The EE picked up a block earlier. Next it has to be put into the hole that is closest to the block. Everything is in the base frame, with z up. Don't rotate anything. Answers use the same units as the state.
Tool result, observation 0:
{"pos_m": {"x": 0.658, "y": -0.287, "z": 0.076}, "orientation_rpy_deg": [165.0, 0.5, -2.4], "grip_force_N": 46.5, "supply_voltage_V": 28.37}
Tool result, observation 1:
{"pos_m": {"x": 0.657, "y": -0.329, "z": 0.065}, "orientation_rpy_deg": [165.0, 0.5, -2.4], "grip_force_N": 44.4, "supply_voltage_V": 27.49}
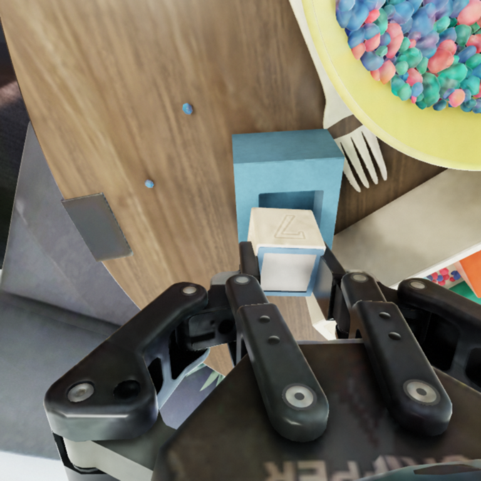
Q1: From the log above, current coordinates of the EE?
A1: {"x": 0.657, "y": -0.329, "z": 0.065}
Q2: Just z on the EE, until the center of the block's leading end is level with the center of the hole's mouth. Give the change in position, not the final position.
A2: {"x": 0.000, "y": 0.000, "z": -0.013}
